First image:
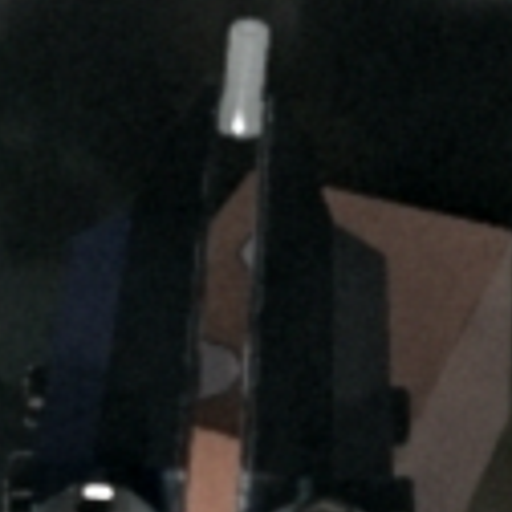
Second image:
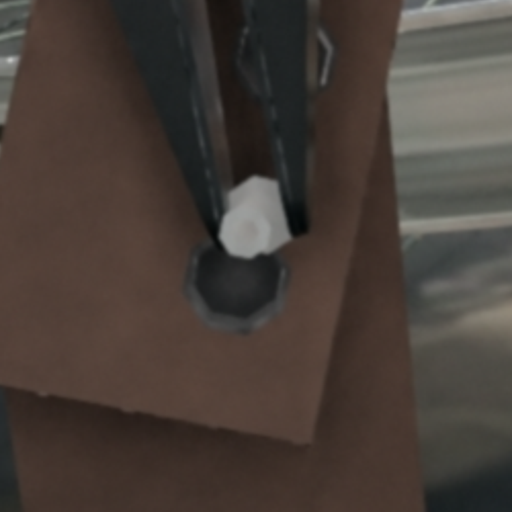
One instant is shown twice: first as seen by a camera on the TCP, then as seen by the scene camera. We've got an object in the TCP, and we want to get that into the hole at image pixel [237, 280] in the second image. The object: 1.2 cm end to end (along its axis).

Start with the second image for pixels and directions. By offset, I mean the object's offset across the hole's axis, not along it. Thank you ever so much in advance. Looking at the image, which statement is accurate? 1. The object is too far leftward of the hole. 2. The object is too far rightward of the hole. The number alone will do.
2
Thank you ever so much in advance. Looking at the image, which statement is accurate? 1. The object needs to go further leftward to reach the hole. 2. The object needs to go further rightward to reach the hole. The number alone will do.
1
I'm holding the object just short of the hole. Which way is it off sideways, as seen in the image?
Right.
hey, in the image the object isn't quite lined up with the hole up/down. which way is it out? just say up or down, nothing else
up
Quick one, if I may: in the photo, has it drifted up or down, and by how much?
Up, 7.6 mm
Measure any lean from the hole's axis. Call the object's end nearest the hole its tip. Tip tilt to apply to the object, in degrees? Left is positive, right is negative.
+7°
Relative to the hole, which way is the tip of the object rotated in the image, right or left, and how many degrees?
Right, 7 degrees
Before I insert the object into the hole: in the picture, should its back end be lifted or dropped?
Lifted
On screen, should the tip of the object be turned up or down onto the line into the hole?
down
